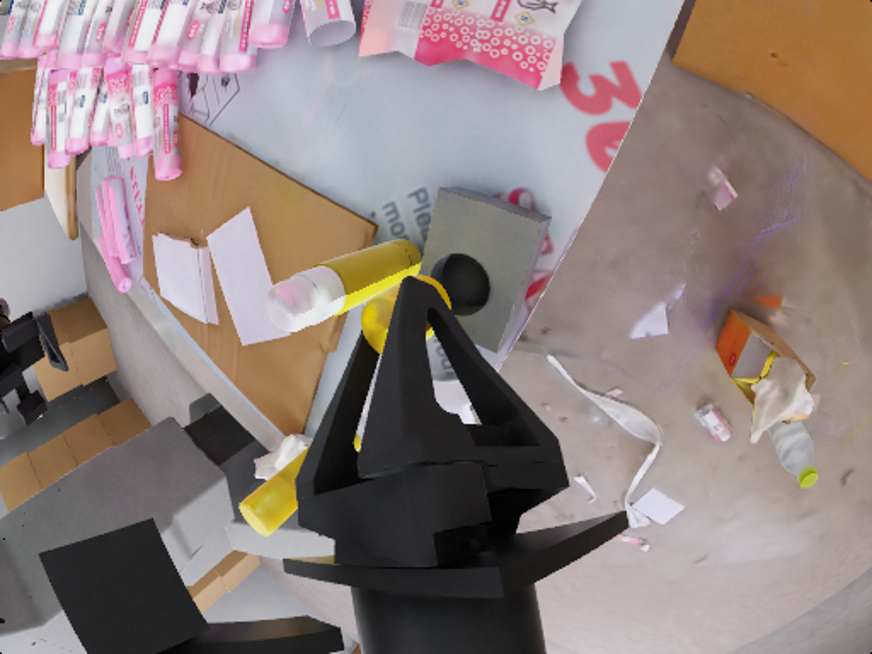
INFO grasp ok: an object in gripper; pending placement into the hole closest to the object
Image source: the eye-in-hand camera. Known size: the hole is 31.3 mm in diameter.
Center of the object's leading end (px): [423, 303]
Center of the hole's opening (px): [459, 285]
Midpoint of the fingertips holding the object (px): [399, 300]
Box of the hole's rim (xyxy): [430, 253, 489, 315]
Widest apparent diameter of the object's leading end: 59 px
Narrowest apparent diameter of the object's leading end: 48 px
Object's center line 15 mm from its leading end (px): [405, 315]
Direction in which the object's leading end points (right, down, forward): [0.45, -0.37, 0.81]
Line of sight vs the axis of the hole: 27.6°
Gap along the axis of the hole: 25 mm
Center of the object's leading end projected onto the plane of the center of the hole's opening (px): [447, 288]
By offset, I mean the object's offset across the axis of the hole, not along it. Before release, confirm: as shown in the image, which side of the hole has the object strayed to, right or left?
Left
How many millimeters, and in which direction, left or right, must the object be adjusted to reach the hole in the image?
6 mm, right
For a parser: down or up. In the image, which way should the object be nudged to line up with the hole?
up
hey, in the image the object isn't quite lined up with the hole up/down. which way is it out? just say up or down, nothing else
down
